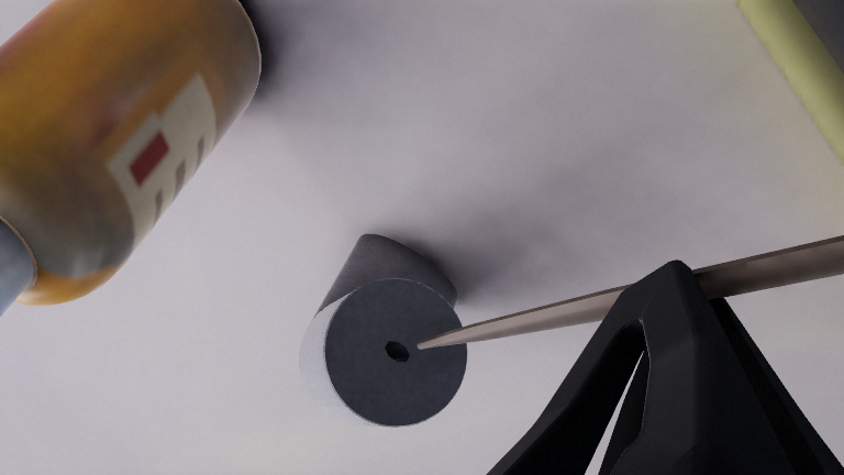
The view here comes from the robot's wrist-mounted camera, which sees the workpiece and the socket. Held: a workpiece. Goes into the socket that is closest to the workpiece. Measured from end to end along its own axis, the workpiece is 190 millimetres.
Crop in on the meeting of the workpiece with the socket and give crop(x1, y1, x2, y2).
crop(350, 300, 480, 430)
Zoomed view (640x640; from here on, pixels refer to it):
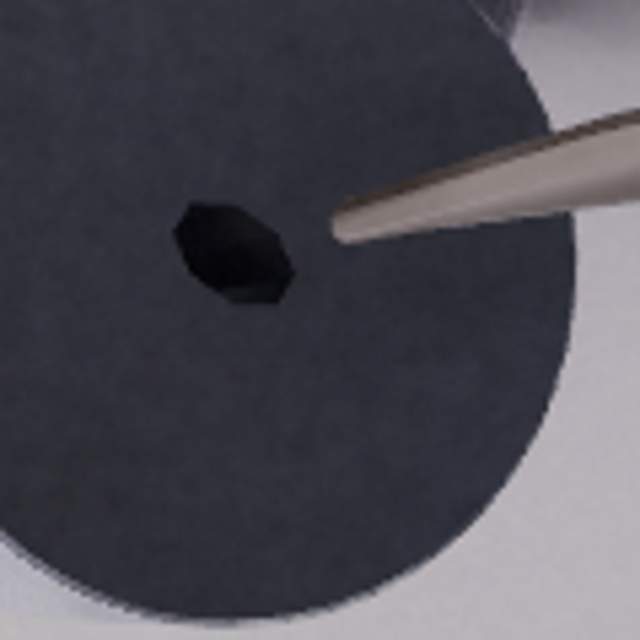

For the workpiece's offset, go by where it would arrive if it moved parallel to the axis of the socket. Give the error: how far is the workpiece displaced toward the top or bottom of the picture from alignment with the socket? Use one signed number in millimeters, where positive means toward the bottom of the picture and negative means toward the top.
-1.2 mm

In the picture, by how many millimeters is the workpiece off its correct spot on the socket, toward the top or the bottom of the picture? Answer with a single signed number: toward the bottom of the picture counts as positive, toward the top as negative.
-1.2 mm

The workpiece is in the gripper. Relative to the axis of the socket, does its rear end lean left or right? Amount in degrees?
right, 9°

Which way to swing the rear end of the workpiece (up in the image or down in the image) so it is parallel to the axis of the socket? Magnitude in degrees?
down, 1°

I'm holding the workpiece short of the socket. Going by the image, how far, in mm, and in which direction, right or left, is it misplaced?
3.3 mm, right

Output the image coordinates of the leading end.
[350, 219]

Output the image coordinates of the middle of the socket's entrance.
[234, 254]

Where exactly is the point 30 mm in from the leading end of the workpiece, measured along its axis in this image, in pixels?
[587, 168]

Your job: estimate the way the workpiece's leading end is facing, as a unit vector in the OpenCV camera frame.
[-0.41, 0.18, 0.89]

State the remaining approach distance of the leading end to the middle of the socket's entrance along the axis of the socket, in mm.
Hard to tell from nearly end-on: probably 0 to 24 mm. A side view would help.

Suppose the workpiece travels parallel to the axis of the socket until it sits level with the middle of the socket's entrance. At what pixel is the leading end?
[286, 235]
